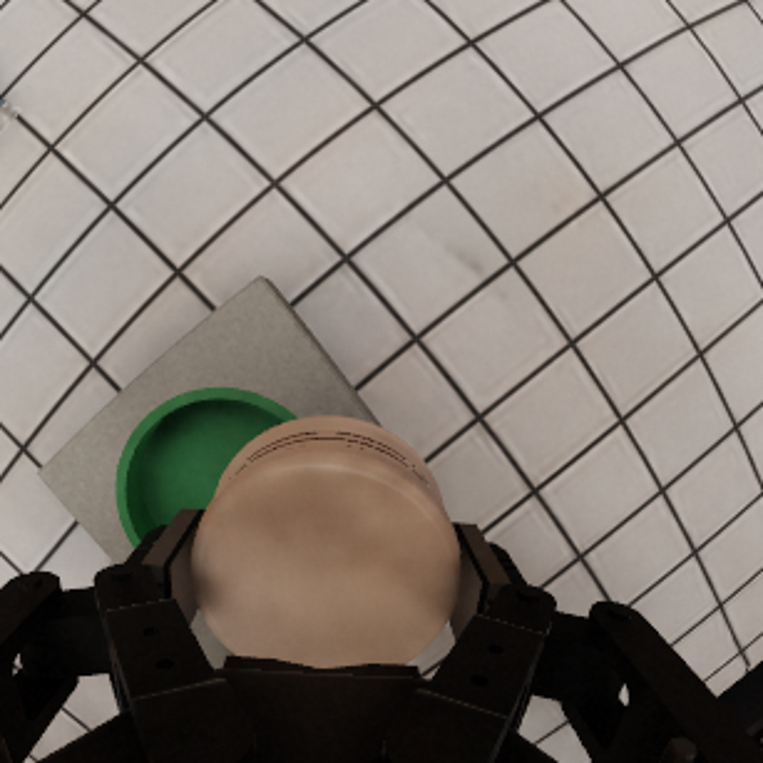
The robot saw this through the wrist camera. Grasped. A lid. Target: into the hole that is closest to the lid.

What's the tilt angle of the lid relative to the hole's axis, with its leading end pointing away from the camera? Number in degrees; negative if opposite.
-6

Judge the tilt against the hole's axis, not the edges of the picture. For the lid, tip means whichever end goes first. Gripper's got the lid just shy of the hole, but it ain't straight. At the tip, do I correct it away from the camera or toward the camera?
Away

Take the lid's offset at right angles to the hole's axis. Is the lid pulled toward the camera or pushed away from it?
pulled
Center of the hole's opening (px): [221, 499]
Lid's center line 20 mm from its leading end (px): [326, 564]
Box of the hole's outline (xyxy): [125, 399, 322, 589]
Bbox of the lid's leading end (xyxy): [212, 415, 444, 622]
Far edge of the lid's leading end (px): [296, 618]
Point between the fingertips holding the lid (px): [327, 549]
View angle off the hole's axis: 21°
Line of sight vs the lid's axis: 27°
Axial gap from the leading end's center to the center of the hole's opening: 30 mm
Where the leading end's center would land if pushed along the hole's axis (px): [328, 494]
